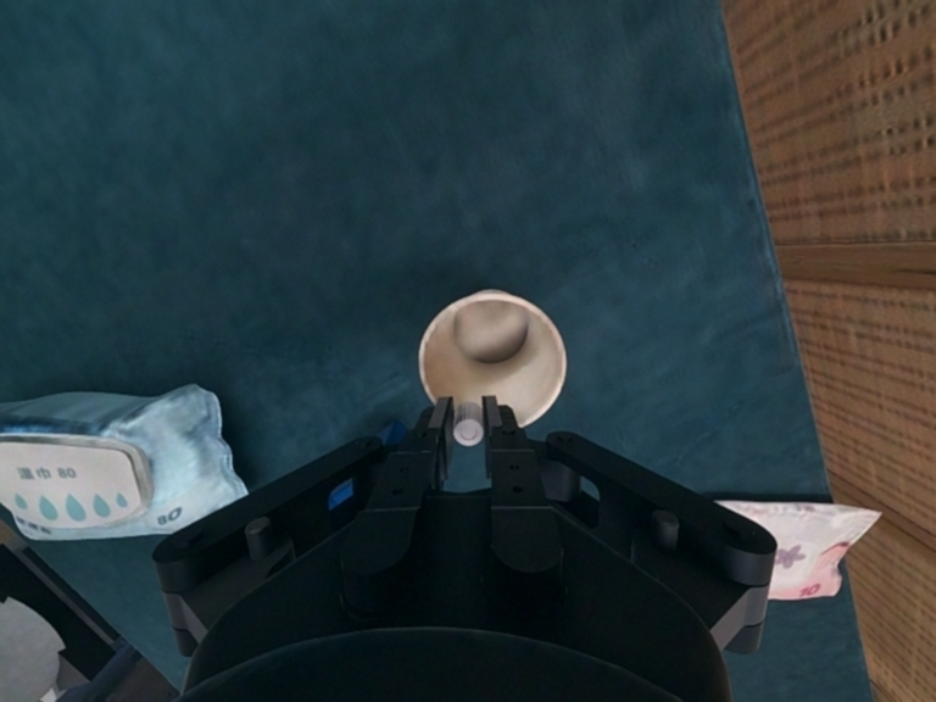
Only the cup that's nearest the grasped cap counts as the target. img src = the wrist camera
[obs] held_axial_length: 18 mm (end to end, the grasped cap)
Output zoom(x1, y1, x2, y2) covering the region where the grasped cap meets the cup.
zoom(380, 230, 760, 610)
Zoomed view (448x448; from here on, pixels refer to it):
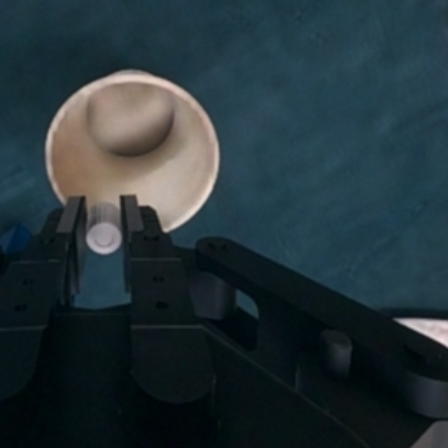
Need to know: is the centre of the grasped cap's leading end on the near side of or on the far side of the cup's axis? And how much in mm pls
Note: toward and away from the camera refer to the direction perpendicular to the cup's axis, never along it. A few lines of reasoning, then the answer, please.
Leading end at (104, 216), cup at (130, 162)
Gap along the axis ≈ 3.0 mm
Pushed straight in, it lands at (104, 213)
Its miss has a component of 51.8 px to the far side
Scale that way ≈ 2.14 px/mm
Offset = 51.8 / 2.14 = 24.2 mm
=> 24.2 mm to the far side
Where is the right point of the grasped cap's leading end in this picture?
(121, 216)
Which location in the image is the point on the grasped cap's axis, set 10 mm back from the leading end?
(104, 228)
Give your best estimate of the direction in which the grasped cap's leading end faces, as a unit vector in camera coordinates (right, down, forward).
[0.01, -0.29, 0.96]
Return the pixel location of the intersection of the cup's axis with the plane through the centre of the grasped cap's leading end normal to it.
(131, 164)
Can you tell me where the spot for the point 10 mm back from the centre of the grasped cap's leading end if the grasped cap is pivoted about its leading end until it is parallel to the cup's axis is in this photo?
(103, 228)
